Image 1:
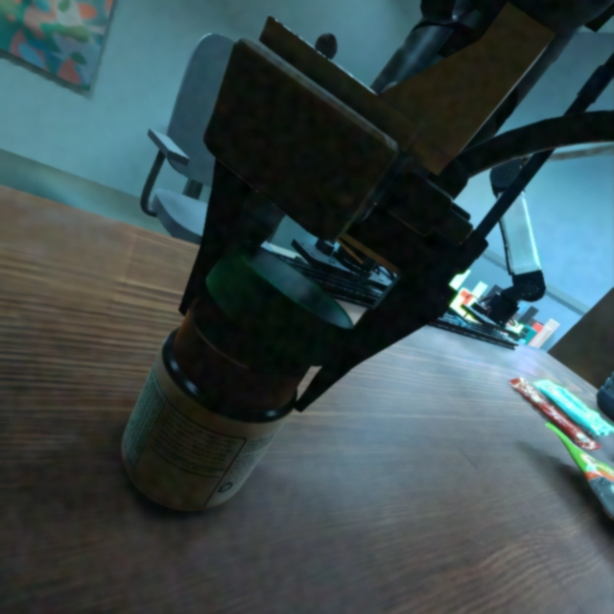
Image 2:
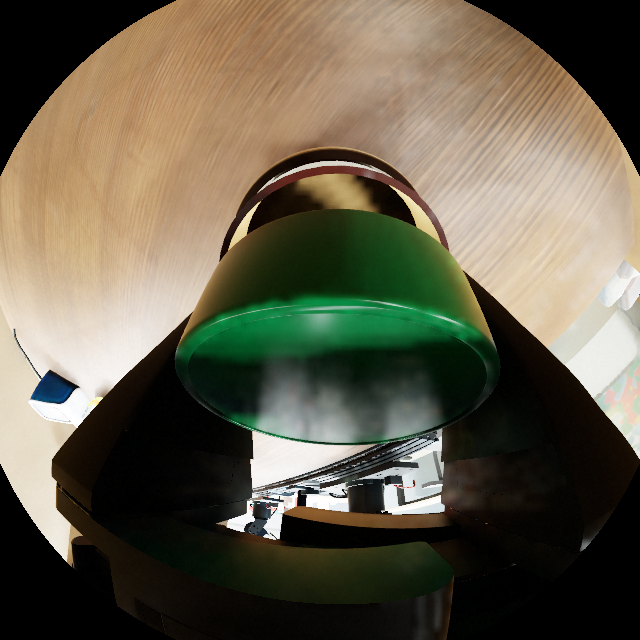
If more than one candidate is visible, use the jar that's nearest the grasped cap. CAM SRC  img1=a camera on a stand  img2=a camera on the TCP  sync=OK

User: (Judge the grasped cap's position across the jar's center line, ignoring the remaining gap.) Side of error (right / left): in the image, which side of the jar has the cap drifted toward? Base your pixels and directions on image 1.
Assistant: Right

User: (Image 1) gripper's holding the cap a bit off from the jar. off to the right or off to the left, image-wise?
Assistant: to the right

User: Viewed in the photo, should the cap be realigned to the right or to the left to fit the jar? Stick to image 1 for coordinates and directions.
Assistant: Left

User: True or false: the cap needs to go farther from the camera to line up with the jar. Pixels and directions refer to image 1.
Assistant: False

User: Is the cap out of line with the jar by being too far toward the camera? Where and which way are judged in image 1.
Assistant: No

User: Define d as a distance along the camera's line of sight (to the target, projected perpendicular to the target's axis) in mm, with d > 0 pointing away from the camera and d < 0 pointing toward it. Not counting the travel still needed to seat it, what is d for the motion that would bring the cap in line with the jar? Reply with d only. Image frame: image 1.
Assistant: -9.6

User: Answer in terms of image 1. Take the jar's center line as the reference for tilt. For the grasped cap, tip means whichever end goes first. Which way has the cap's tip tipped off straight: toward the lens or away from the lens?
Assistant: Toward the lens, by 7°.

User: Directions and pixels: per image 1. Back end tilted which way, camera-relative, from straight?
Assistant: Away from the camera.

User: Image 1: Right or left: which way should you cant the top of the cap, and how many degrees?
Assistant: Left, 7 degrees

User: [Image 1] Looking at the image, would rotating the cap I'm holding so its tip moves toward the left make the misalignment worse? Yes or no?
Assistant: Yes
